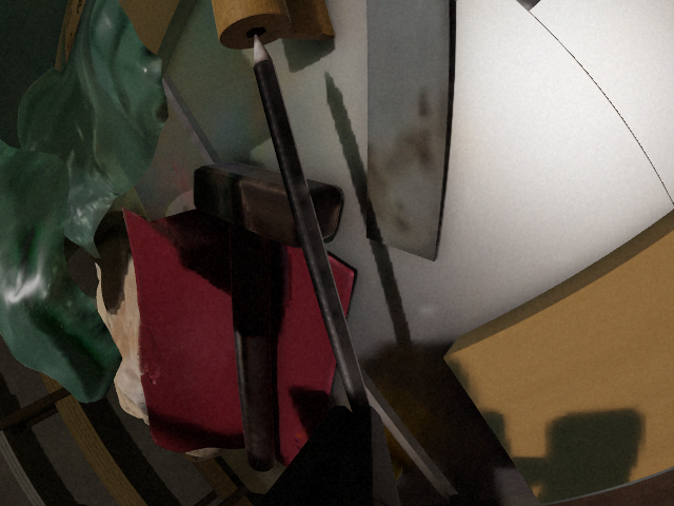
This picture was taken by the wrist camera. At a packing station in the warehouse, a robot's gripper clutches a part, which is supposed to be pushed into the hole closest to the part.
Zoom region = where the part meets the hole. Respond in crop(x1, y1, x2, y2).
crop(180, 0, 330, 150)
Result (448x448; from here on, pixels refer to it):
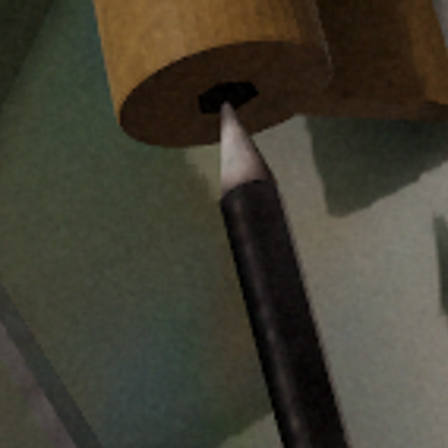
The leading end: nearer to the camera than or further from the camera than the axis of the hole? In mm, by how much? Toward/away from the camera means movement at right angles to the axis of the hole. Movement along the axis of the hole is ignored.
nearer, 9 mm
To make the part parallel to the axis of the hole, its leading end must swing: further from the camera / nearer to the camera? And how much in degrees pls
nearer, 4°
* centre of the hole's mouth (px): (225, 97)
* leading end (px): (226, 104)
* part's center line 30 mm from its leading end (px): (287, 335)
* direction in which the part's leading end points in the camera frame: [-0.27, -0.96, -0.12]
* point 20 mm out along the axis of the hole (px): (259, 237)
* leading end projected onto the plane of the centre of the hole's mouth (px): (216, 62)
